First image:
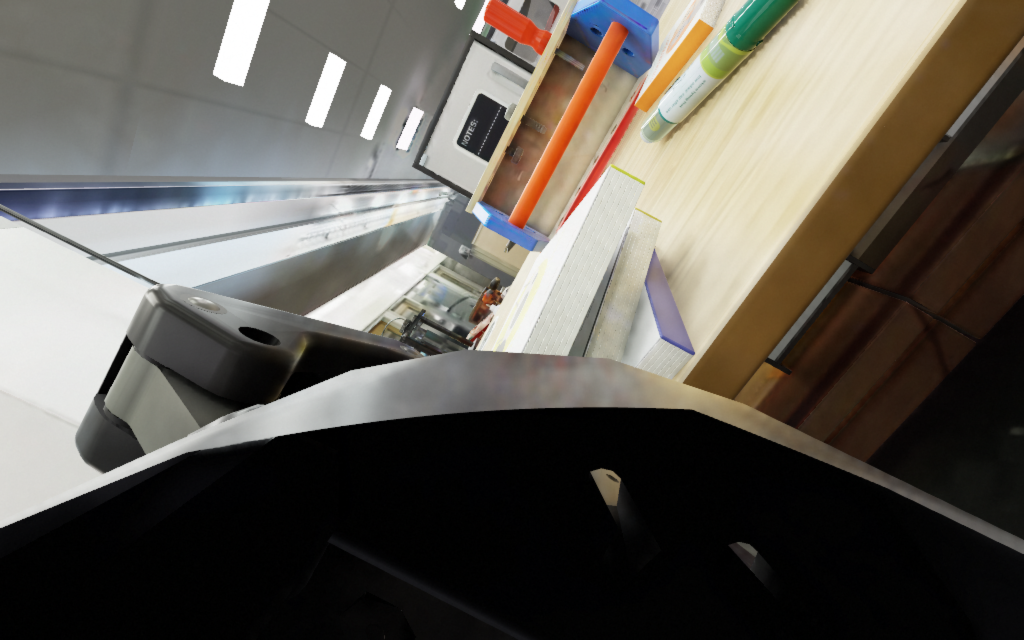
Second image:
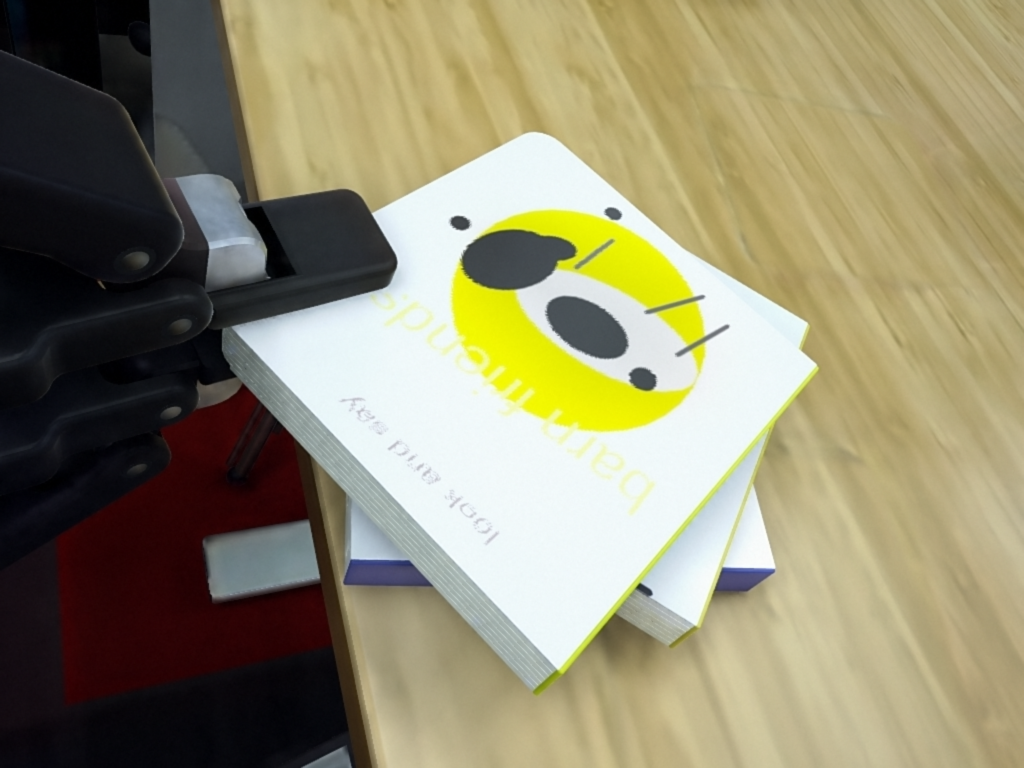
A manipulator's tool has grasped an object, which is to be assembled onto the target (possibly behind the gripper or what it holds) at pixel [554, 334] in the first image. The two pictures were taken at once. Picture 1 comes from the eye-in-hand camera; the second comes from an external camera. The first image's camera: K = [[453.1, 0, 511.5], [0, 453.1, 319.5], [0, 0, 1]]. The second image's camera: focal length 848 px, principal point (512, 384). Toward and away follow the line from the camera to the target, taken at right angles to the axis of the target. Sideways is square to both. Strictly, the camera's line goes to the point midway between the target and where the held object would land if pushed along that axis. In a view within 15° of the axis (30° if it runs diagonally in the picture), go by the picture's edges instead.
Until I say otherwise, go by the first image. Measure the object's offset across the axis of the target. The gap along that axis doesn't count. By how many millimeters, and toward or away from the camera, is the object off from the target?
26.9 mm toward the camera.
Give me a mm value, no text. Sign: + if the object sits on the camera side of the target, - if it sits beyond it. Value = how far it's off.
26.9
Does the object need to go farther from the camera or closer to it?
Farther from the camera, by 26.9 mm.
